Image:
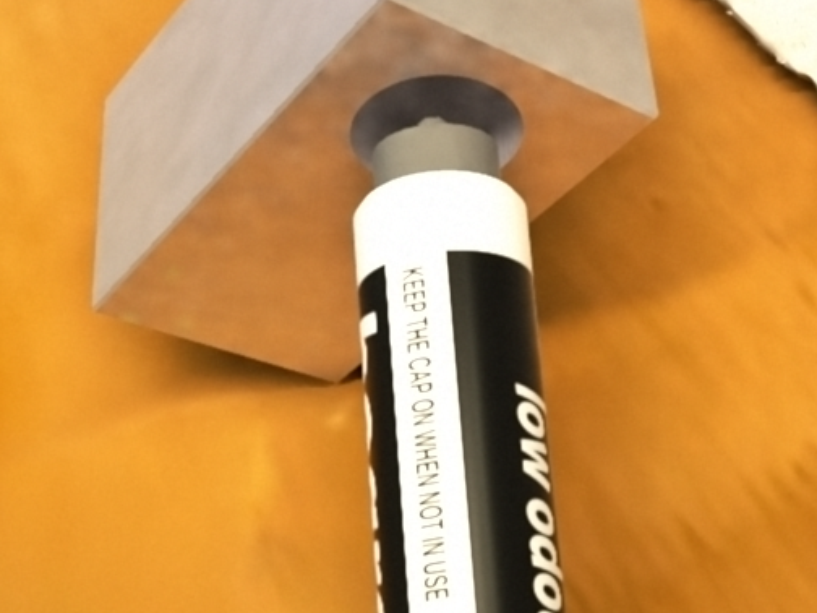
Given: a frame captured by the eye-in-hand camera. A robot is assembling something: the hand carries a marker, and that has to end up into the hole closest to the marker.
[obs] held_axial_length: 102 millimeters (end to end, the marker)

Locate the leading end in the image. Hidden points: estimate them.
x=432, y=119
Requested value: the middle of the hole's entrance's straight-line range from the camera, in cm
17.9 cm
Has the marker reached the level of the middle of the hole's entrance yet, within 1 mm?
yes
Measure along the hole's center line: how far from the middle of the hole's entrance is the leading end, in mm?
0 mm
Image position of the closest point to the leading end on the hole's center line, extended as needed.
x=437, y=137
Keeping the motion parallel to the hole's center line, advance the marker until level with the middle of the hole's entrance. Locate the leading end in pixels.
x=432, y=116
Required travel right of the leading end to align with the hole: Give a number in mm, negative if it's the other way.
0
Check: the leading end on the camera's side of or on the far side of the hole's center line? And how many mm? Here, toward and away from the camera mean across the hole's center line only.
3 mm to the camera's side
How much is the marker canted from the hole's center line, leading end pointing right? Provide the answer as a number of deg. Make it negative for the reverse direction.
0
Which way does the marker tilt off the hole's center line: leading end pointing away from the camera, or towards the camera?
towards
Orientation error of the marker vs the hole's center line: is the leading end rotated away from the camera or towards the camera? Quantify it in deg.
11° towards
